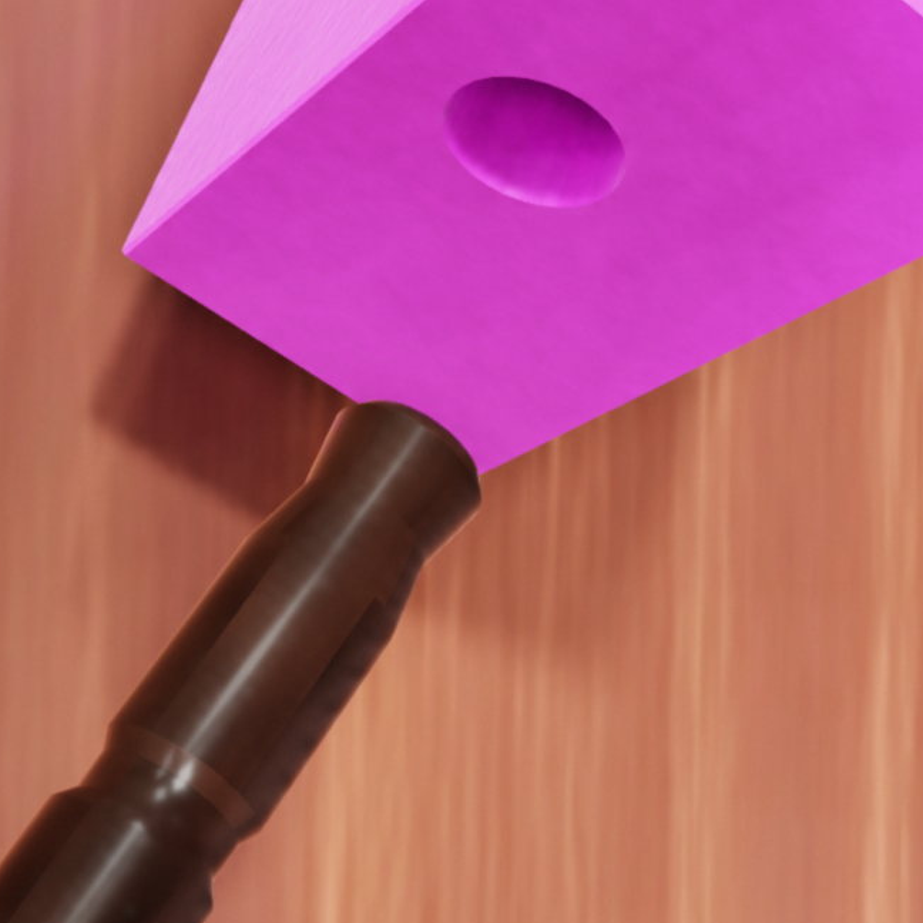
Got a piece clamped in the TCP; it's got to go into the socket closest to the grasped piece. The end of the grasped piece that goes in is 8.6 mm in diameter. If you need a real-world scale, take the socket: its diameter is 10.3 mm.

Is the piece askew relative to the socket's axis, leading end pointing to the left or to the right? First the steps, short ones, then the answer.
Leading end at [418, 449]
20 mm back along its center line: [181, 781]
If it were straight, that would be at [276, 825]
The difference has a component of 104.3 px to the left
At about 22.99 px/mm, that's 104.3 / 22.99 = 4.5 mm
Its back end leans asin(4.5 / 20) = 13° that way, so its leading end points to the right
Final answer: right

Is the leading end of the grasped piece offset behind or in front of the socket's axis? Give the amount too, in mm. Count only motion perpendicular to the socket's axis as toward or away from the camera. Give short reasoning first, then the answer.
Leading end at [418, 449], socket at [532, 144]
Gap along the axis ≈ 21.0 mm
Pushed straight in, it lands at [540, 124]
Its miss has a component of 20.9 px toward the viewer
Scale that way ≈ 11.74 px/mm
Offset = 20.9 / 11.74 = 1.8 mm
Final answer: in front, 1.8 mm

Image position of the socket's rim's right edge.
[622, 178]

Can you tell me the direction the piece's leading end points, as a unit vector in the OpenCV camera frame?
[0.50, -0.73, 0.46]

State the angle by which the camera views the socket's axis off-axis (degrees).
52°

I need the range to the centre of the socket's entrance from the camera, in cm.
11.5 cm

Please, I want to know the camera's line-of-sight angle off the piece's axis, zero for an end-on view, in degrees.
63°
